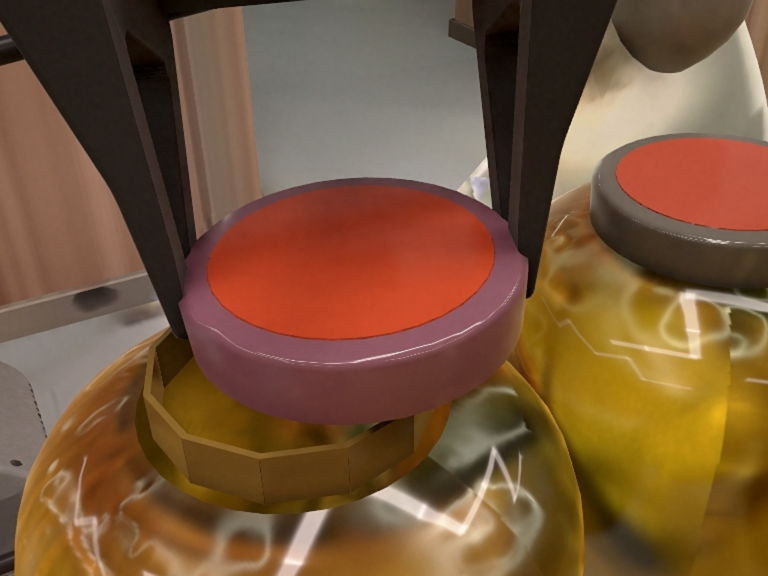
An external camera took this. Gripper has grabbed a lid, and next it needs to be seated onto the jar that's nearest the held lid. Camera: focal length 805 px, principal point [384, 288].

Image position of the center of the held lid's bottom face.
[356, 309]

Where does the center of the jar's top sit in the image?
[292, 353]

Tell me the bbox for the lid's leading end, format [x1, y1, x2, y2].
[190, 227, 523, 424]

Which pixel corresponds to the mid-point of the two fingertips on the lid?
[357, 315]

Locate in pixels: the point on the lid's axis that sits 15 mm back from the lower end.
[350, 251]

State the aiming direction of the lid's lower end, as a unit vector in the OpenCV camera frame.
[0.06, 0.82, 0.56]

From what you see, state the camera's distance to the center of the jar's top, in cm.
17.3 cm

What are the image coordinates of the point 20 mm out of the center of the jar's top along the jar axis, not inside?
[285, 273]

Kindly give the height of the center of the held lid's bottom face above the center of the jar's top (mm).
4.8 mm

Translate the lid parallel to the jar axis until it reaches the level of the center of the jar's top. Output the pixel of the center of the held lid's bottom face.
[357, 327]

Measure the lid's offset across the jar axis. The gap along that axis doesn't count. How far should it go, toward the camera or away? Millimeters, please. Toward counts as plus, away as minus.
+8.0 mm

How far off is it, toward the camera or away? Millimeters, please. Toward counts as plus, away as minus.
-8.0 mm

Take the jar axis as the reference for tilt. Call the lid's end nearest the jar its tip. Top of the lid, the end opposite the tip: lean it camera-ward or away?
Away

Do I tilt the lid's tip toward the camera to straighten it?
Yes.

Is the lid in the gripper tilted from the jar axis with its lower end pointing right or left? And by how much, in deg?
Right, 3°

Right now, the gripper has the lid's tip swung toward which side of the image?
Right
